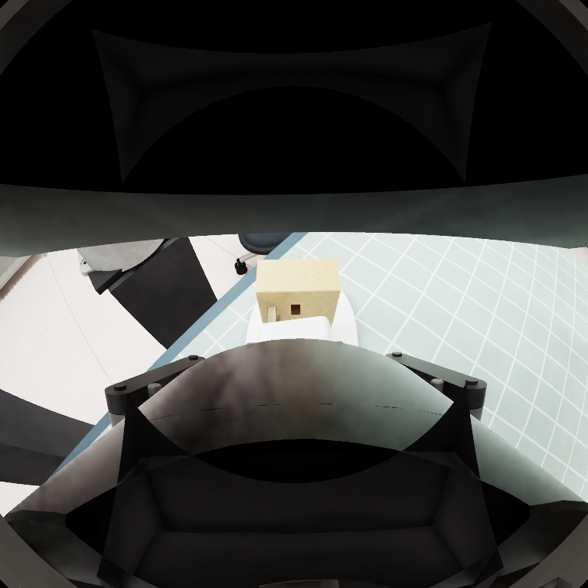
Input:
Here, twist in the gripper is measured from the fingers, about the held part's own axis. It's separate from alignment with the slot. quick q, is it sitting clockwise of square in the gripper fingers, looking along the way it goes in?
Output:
no
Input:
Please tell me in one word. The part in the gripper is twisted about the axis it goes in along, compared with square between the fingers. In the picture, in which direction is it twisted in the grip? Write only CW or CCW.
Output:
CCW
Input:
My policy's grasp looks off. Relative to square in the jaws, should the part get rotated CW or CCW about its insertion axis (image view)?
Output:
CW
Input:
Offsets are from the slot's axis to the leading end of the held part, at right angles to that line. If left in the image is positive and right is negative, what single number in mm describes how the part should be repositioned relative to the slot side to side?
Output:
-15 mm
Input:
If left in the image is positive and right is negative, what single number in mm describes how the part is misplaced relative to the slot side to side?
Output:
+15 mm
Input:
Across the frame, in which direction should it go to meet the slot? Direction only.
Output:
right
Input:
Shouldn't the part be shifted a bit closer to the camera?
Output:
No
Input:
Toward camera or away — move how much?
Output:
4 mm away from the camera.
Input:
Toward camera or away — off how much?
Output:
4 mm toward the camera.
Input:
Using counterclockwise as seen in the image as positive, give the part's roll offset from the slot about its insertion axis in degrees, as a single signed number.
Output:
13
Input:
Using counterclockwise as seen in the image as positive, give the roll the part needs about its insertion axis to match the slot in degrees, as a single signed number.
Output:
-13
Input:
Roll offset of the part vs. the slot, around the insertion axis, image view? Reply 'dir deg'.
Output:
ccw 13
